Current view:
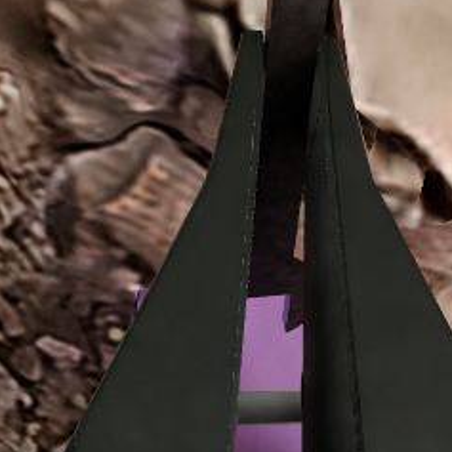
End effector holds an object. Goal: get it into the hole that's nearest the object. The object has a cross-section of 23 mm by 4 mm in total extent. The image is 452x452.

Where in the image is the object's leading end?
(261, 327)
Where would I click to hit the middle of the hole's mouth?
(248, 407)
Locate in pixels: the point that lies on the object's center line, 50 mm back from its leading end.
(279, 160)
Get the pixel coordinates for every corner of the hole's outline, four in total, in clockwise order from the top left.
(188, 394), (307, 391), (310, 421), (187, 424)
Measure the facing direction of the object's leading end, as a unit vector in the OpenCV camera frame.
[-0.07, 0.82, 0.57]
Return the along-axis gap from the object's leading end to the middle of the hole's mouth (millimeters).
23 mm
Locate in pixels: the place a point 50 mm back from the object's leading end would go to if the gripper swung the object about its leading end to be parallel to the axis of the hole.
(266, 123)
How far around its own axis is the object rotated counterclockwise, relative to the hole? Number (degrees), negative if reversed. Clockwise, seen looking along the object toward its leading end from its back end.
7
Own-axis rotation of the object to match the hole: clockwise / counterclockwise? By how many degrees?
Clockwise, 7°
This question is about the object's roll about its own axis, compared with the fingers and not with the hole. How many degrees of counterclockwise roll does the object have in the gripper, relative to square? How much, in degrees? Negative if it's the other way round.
8
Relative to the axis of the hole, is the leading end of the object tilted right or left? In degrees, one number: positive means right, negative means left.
-3
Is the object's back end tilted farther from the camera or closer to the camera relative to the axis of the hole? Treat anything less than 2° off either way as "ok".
Closer
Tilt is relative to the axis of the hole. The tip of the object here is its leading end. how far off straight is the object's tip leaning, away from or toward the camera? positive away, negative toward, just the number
+13°
